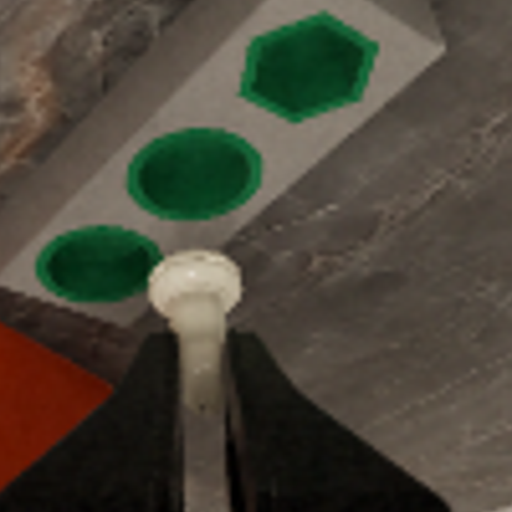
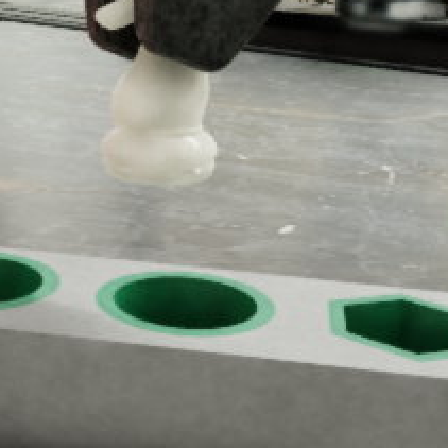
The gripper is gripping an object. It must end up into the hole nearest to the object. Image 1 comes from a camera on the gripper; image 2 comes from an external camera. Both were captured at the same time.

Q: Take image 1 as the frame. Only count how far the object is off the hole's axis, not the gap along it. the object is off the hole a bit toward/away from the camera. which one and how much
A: away, 5.1 mm
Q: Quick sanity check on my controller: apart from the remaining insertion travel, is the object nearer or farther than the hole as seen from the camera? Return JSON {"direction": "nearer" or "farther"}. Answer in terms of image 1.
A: {"direction": "farther"}
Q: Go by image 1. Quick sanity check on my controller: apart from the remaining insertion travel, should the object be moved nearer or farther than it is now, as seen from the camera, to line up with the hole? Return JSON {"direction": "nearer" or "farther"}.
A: {"direction": "nearer"}
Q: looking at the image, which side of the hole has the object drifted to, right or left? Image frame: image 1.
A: left
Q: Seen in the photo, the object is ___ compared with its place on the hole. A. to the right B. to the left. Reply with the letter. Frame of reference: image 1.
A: B
